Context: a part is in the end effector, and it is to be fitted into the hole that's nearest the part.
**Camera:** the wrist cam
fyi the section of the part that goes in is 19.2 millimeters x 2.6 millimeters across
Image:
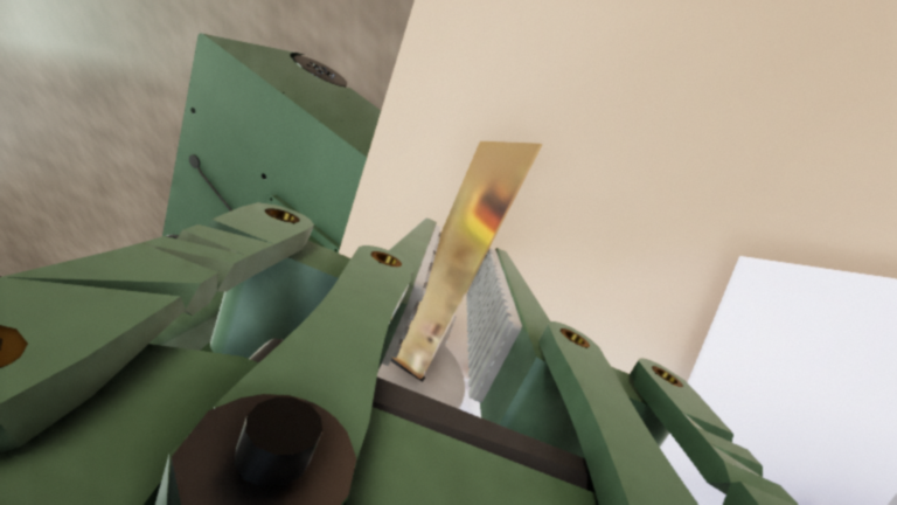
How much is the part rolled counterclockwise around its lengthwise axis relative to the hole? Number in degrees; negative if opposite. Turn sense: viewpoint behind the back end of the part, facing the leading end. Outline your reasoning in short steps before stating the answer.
Across its leading end, its midline runs from [390, 354] to [421, 379]
Matched to the hole, that would run from [388, 355] to [423, 377]
So it's rolled about 11° clockwise
Final answer: -11
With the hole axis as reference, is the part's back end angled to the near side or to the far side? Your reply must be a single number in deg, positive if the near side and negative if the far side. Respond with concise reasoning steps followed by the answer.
Leading end at [405, 366]
50 mm back along its center line: [447, 275]
If it were straight, that would be at [447, 281]
The difference has a component of 6.5 px to the far side
At about 1.29 px/mm, that's 6.5 / 1.29 = 5.0 mm
Its back end leans asin(5.0 / 50) = 6° that way, so its leading end points to the near side
Final answer: -6
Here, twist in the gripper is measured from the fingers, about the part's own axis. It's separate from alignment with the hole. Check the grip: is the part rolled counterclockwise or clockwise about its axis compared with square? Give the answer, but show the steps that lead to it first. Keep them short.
Across its leading end, its midline runs from [390, 354] to [421, 379]
Square in the fingers, that would run from [386, 358] to [424, 374]
So it's rolled about 26° clockwise
Final answer: Clockwise
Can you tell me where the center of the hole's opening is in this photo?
[405, 367]
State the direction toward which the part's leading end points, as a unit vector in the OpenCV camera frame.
[-0.38, 0.85, 0.36]
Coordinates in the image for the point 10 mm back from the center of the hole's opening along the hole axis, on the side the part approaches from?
[412, 352]
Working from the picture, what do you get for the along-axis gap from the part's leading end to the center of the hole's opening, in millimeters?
0.7
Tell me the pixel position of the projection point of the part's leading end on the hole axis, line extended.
[406, 366]
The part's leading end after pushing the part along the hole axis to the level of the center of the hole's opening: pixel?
[405, 367]
